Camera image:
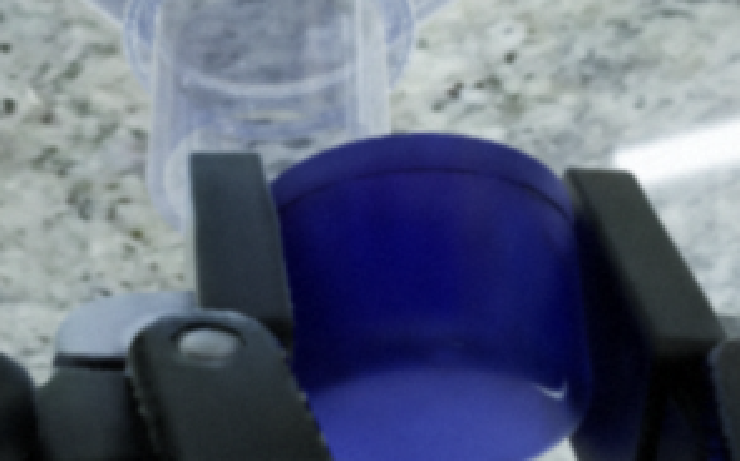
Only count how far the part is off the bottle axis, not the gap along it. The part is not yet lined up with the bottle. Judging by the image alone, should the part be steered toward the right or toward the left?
Toward the left
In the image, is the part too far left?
No
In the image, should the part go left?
Yes
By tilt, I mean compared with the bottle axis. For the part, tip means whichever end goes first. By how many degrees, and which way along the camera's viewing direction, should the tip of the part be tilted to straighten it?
7.9° away from the camera
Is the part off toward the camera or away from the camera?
toward the camera
